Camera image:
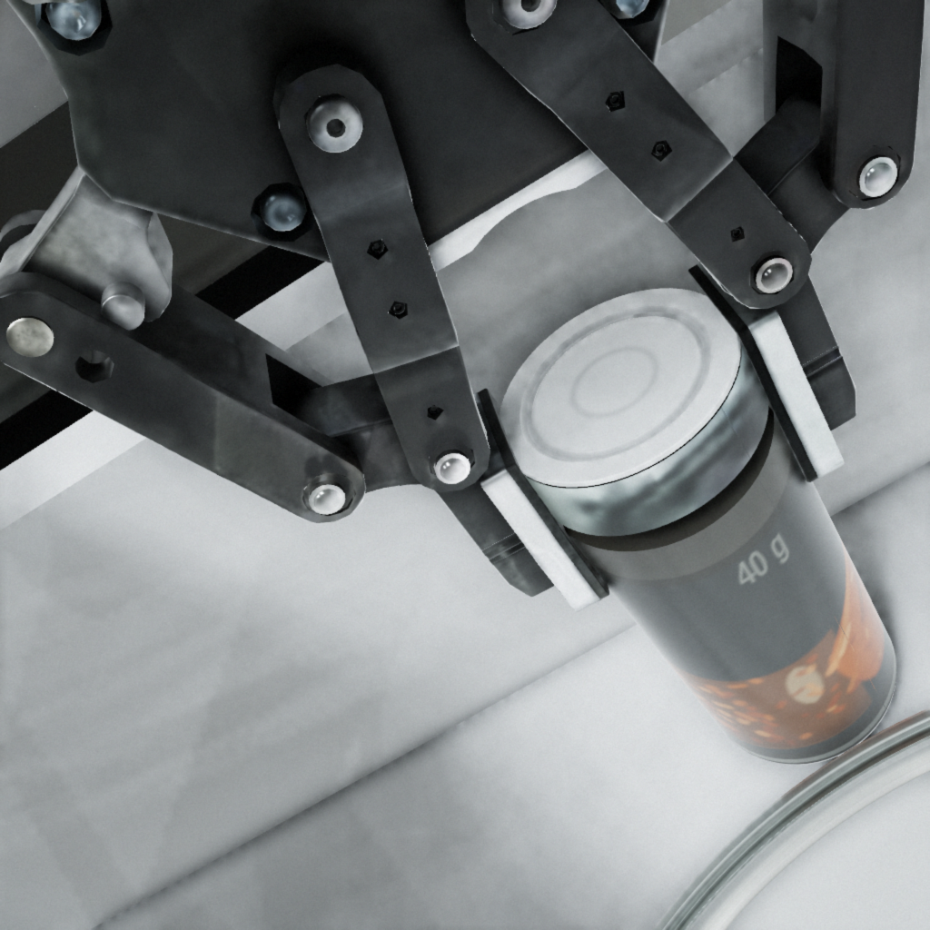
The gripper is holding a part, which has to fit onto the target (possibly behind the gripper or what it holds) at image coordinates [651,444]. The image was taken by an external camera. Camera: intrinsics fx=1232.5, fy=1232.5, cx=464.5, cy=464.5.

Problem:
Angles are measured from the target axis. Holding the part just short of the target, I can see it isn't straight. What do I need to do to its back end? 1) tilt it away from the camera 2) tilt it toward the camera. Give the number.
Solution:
2
